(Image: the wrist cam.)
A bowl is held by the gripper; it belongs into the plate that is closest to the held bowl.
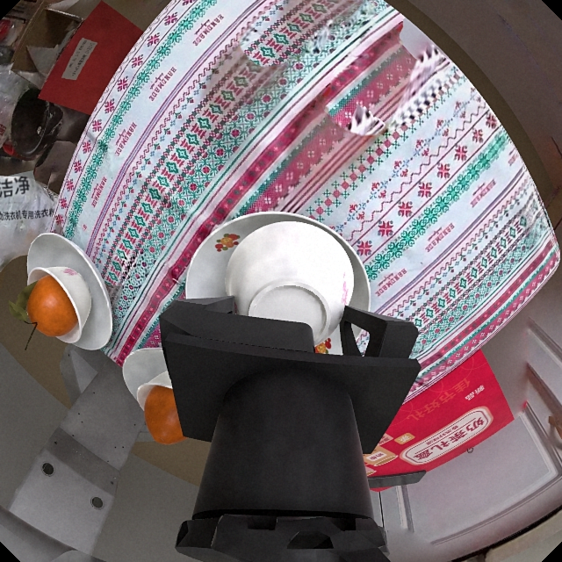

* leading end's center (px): [289, 285]
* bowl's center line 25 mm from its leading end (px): [289, 298]
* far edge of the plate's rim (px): [264, 373]
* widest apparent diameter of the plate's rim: 182 px
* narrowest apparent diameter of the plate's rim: 158 px
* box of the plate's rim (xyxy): [186, 214, 368, 374]
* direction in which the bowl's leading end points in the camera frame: [0.03, -0.37, 0.93]
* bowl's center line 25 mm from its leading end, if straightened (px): [287, 300]
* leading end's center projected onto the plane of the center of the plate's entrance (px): [289, 282]

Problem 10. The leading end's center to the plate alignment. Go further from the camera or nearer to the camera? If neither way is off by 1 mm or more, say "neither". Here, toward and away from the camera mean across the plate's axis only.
further

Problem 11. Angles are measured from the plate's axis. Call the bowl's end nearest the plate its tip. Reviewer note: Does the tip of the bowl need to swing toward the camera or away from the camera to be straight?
The tip needs to swing 4° toward the camera.

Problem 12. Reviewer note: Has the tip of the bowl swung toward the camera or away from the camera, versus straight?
The tip has swung 4° away from the camera.

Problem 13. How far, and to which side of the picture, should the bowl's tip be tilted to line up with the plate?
3° to the right

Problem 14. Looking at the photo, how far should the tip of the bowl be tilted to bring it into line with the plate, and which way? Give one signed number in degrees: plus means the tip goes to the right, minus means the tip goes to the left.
3°
